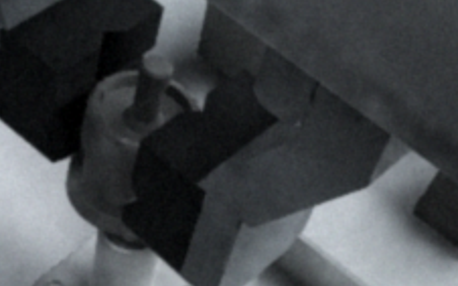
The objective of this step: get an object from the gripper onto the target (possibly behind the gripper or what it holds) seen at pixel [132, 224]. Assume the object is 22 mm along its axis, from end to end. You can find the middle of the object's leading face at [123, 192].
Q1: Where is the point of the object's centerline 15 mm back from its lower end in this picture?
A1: [145, 109]
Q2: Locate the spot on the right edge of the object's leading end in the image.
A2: [181, 205]
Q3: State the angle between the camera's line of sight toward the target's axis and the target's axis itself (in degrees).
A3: 36
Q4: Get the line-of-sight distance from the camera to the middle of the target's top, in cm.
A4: 16.3 cm
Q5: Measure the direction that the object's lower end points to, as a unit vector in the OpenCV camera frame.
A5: [-0.13, 0.65, 0.75]
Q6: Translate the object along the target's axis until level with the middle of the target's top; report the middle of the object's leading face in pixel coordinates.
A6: [122, 198]
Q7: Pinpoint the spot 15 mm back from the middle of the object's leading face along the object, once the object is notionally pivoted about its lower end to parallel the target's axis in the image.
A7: [136, 114]
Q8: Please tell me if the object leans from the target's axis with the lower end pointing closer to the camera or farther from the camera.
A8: Closer
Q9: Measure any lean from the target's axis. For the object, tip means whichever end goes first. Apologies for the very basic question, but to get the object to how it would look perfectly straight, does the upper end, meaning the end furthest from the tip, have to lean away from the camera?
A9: No
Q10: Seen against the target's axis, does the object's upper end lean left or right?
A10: Right
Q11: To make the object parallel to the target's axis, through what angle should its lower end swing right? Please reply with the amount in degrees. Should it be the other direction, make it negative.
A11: 4
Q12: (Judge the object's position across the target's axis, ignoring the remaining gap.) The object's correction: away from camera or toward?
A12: Toward the camera.
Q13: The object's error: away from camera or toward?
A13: Away from the camera.
